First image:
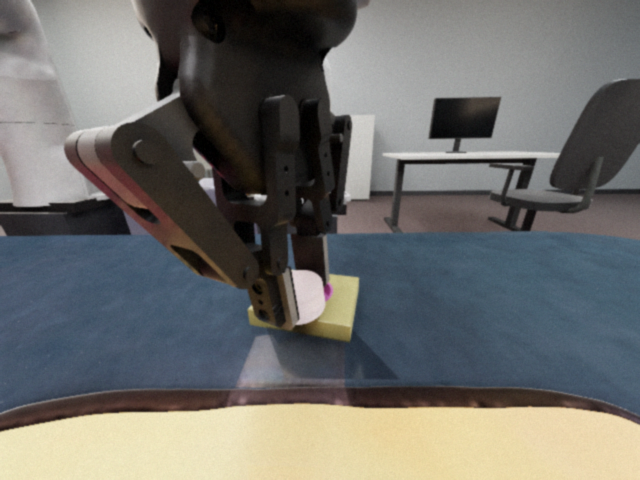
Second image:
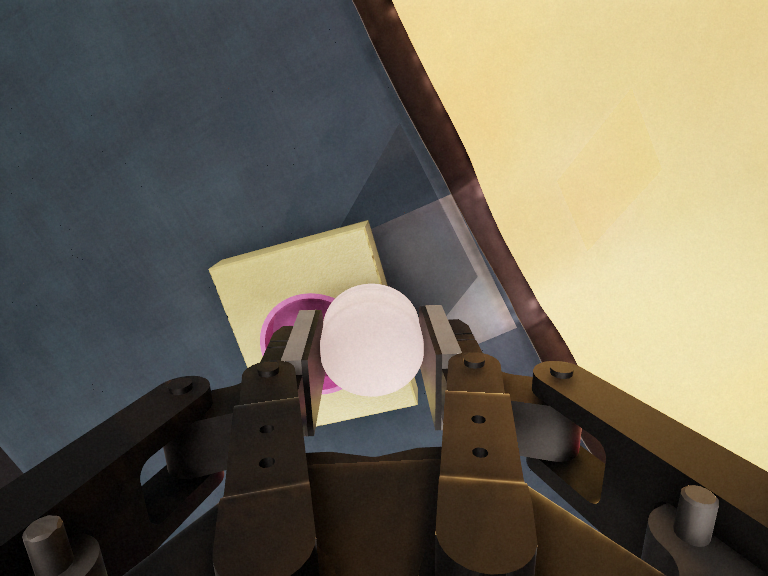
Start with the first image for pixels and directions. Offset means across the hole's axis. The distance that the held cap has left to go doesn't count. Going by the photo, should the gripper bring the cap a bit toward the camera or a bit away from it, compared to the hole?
A bit away from the camera, 21 mm.

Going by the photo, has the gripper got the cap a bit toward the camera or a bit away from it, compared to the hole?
A bit toward the camera, 21 mm.

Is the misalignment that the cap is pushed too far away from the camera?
No

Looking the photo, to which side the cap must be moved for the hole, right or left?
Right

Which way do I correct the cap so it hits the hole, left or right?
right

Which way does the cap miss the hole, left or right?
left

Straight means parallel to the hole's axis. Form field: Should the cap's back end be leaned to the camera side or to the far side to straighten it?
The back end should be leaned 3° to the far side.

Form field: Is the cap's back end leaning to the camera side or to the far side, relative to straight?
The back end leans 3° to the camera side.

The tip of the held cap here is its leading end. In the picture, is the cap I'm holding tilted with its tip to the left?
No

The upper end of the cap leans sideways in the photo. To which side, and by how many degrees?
Left, 5°

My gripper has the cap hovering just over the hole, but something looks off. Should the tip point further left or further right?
Further left.
